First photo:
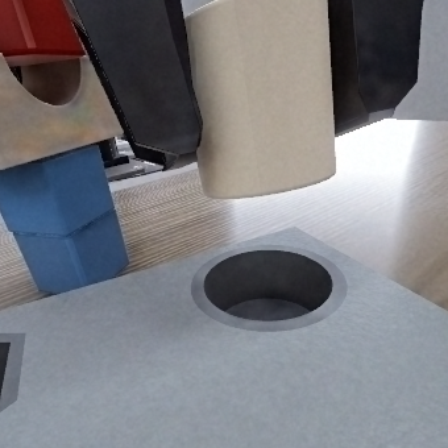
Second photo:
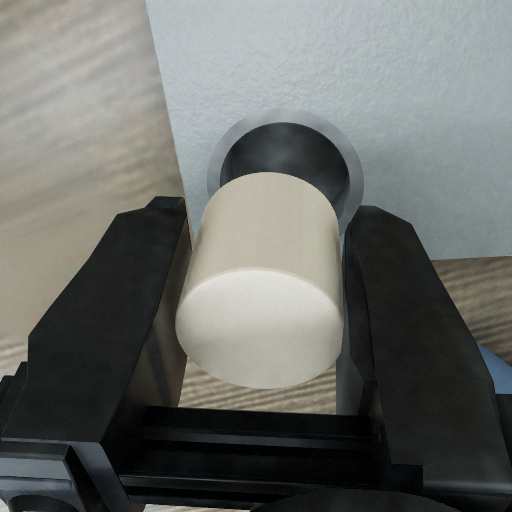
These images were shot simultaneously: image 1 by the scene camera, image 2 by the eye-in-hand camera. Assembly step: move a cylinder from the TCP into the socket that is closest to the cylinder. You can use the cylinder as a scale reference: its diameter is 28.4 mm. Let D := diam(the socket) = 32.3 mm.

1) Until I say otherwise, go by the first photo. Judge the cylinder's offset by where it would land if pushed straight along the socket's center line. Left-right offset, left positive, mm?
-0.7 mm
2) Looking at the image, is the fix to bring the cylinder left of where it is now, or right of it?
The fix is to bring it left.
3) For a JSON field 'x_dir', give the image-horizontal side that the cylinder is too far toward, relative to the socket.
right
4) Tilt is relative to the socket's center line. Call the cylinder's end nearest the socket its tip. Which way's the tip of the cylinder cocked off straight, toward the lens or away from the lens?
Toward
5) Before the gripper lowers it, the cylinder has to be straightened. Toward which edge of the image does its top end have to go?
Right
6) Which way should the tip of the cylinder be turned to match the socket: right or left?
Left
